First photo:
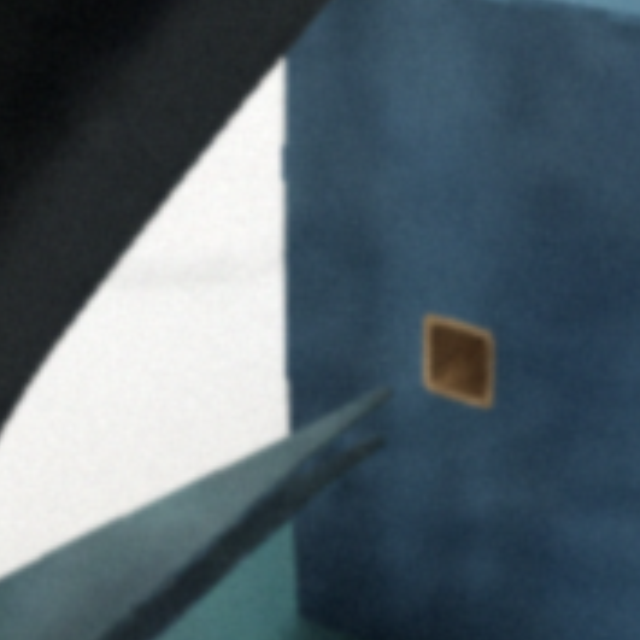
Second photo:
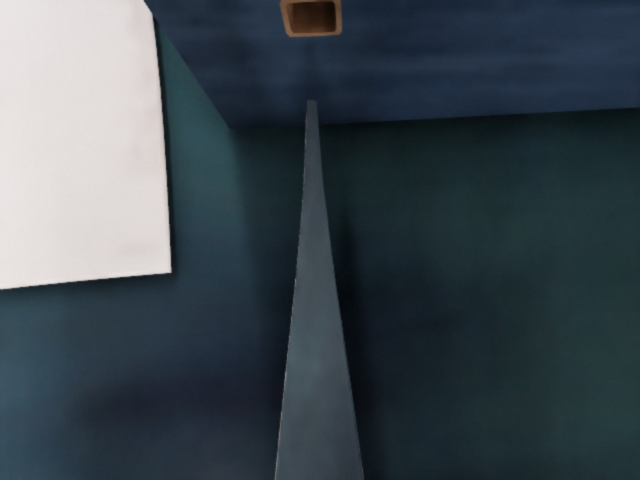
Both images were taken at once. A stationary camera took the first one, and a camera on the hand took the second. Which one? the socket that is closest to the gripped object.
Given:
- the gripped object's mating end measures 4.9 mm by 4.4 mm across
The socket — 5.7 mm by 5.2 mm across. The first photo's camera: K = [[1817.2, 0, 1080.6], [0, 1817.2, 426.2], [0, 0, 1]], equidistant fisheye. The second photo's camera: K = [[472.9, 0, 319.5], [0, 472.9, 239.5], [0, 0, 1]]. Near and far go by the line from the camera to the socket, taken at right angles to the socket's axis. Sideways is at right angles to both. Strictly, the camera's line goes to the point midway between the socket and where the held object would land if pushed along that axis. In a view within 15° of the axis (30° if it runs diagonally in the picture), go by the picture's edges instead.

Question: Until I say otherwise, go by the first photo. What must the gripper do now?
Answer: Swing the gripped object's tail end 3.9 degrees toward the bottom of the picture and 3.8 degrees to the far side, pivoting on its leading end. Roll it 7.3 degrees counterclockwise, as seen from its tail end. Then slide it straight in.
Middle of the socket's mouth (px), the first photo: (458, 361)
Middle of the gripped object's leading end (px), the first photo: (384, 416)
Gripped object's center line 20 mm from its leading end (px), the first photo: (230, 514)
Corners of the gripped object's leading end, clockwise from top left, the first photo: (382, 385), (395, 390), (386, 448), (373, 442)
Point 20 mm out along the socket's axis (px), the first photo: (322, 469)
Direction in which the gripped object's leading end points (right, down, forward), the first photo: [0.19, -0.32, 0.93]
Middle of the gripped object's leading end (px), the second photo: (311, 111)
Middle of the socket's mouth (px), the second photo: (312, 18)
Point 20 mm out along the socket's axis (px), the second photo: (317, 195)
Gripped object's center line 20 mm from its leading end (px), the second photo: (314, 298)
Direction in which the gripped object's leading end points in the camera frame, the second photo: [-0.02, -0.97, 0.24]
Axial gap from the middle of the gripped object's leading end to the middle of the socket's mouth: 10.7 mm
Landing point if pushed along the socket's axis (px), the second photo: (308, 19)
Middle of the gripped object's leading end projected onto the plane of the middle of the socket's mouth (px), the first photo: (453, 362)
